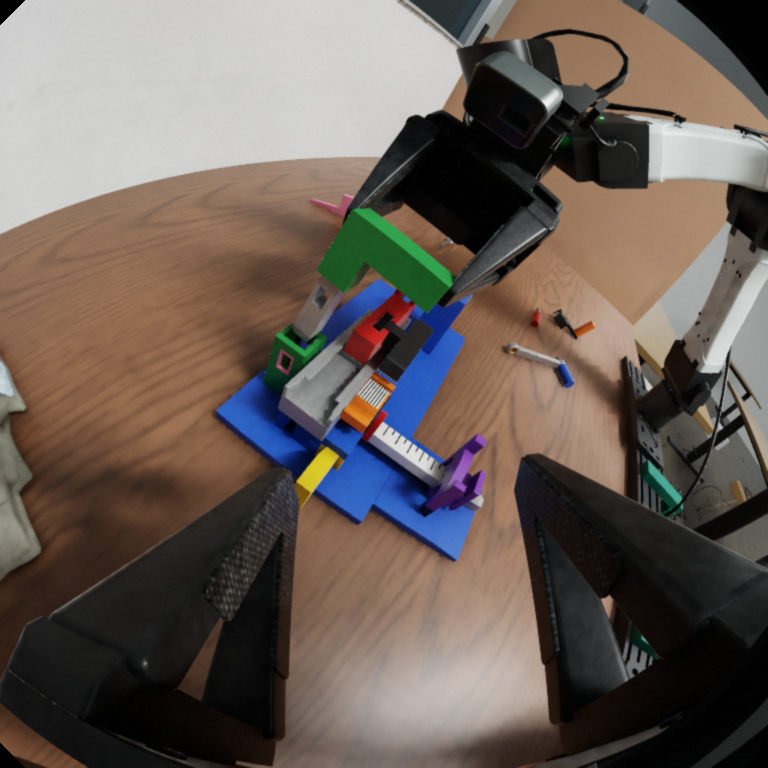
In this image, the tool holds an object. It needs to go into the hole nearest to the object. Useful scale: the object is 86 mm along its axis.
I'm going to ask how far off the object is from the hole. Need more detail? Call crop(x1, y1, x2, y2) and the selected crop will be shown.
crop(250, 260, 370, 380)
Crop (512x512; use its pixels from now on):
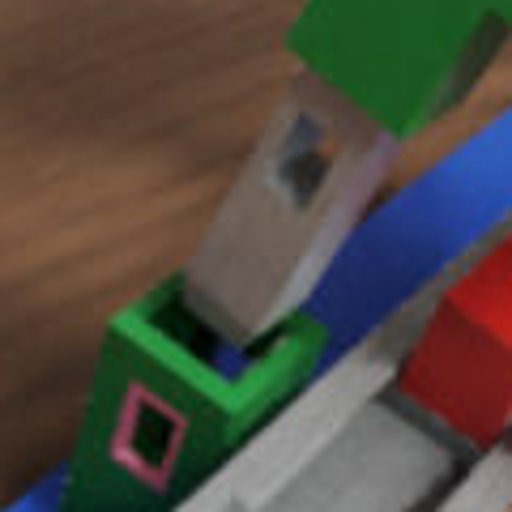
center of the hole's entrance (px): (222, 325)
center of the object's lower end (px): (229, 313)
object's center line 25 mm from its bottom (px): (303, 190)
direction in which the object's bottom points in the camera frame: [-0.53, 0.58, 0.61]
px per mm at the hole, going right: 6.6
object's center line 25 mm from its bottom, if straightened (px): (276, 185)
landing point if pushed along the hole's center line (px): (220, 339)
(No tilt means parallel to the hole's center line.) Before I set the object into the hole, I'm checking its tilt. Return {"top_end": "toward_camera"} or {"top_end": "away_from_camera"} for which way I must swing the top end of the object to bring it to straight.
{"top_end": "toward_camera"}
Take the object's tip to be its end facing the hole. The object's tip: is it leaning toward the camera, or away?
toward
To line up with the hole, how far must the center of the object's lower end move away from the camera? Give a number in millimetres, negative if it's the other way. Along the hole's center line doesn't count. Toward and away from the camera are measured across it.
3
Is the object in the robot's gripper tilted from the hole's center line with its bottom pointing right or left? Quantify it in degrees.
8.2° left
